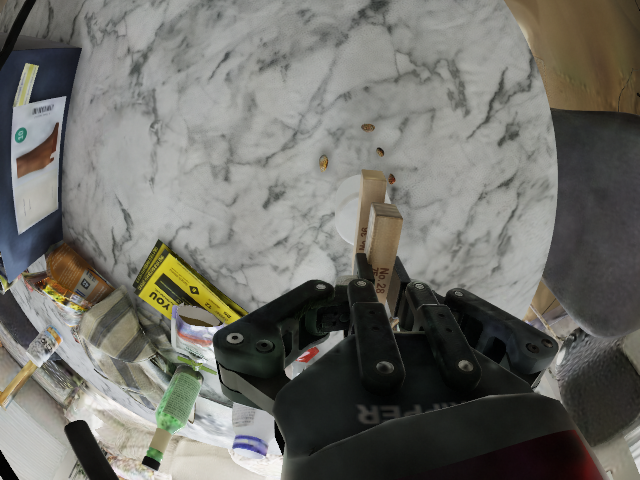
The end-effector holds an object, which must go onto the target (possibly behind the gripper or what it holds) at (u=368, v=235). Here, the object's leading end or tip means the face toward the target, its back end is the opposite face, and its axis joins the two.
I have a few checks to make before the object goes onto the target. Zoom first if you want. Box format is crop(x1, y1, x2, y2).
crop(280, 130, 510, 360)
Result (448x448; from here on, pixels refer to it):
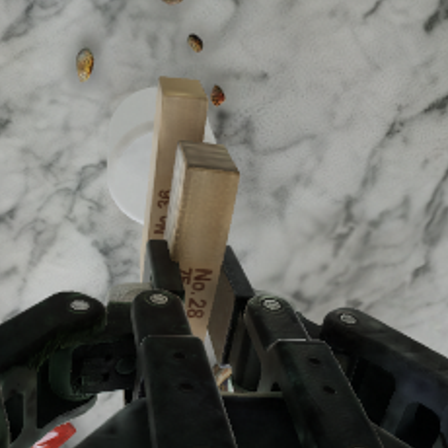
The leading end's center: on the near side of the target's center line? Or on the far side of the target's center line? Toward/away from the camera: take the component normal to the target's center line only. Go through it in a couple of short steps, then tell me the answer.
Leading end at (183, 252), target at (173, 205)
Gap along the axis ≈ 12.1 mm
Pushed straight on, it lands at (180, 234)
Its miss has a component of 29.6 px to the far side
Scale that way ≈ 2.62 px/mm
Offset = 29.6 / 2.62 = 11.3 mm
So: Far side
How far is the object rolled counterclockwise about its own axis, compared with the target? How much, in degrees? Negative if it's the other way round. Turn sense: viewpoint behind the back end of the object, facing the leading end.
-1
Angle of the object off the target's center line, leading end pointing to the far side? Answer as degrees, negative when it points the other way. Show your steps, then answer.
Leading end at (183, 252)
20 mm back along its center line: (189, 284)
If it were straight, that would be at (188, 288)
The difference has a component of 2.9 px to the near side
At about 2.79 px/mm, that's 2.9 / 2.79 = 1.0 mm
Its back end leans asin(1.0 / 20) = 3° that way, so its leading end points to the far side
So: 3
